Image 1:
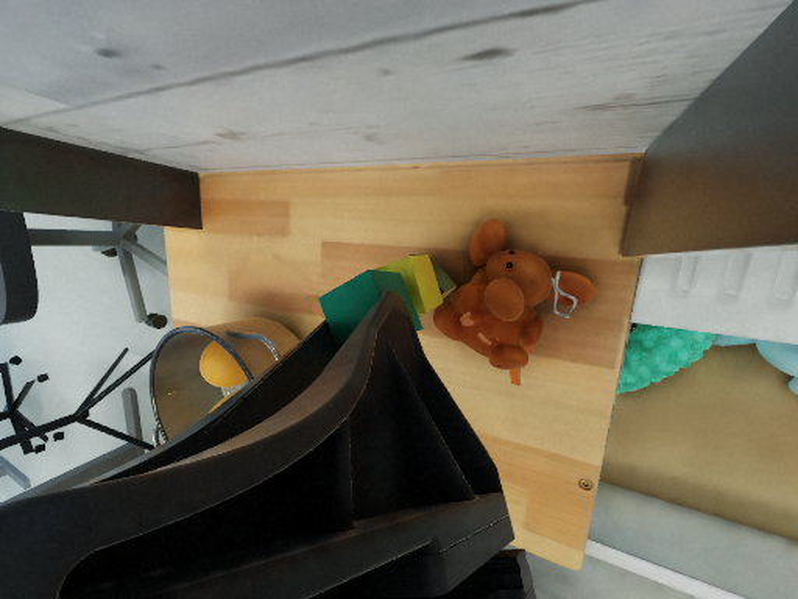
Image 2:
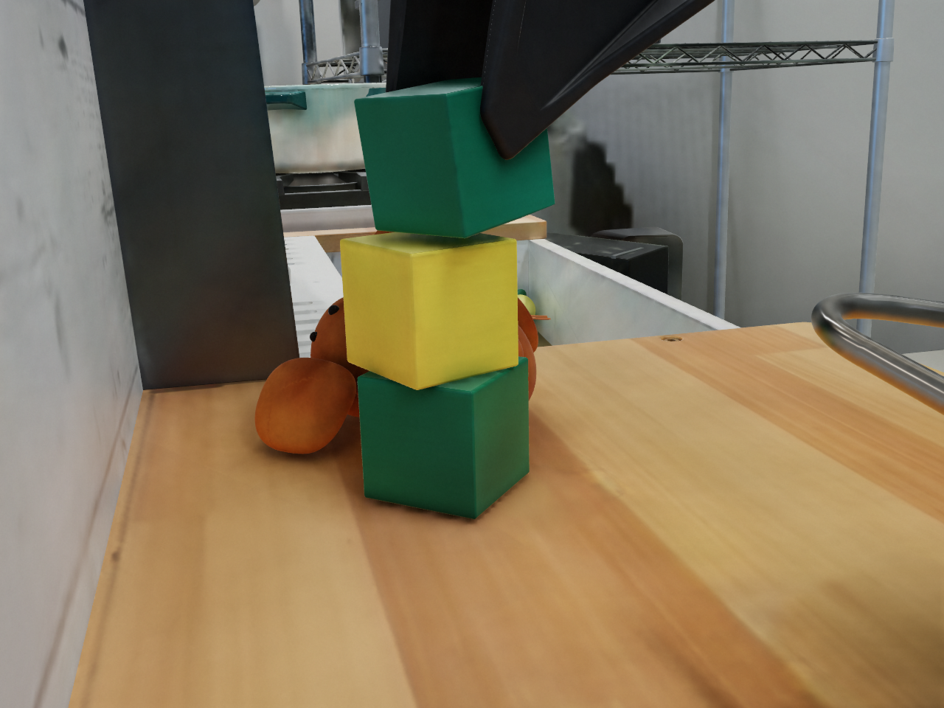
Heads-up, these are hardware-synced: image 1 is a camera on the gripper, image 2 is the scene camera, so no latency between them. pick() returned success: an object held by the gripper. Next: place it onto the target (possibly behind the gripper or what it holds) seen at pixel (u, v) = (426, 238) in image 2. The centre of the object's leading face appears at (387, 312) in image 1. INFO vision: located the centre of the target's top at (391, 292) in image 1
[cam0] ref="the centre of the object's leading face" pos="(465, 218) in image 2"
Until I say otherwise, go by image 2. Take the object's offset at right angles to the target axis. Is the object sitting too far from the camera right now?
Yes
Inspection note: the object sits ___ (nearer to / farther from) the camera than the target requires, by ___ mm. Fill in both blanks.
Farther from, 2.3 mm
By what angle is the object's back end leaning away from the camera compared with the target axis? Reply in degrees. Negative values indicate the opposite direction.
-4
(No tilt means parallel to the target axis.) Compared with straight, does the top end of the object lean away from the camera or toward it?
toward
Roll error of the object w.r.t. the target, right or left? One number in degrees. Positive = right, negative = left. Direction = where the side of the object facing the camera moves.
9
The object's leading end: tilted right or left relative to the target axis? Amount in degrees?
right, 6°
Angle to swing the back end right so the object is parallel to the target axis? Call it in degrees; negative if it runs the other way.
6
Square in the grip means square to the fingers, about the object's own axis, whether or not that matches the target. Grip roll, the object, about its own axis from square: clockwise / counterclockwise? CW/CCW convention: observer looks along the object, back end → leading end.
counterclockwise
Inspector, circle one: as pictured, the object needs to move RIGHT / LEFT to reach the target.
Left
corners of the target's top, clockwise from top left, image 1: (358, 274), (408, 255), (427, 312), (375, 326)
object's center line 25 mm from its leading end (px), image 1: (359, 315)
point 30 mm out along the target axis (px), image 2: (421, 99)
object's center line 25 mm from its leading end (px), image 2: (449, 104)
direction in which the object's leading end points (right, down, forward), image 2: [0.13, 0.93, 0.34]
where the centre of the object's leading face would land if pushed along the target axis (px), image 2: (465, 236)
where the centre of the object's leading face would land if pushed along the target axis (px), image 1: (391, 310)
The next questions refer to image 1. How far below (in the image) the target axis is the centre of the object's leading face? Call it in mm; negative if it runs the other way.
8.3
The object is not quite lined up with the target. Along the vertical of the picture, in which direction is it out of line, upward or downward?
Downward
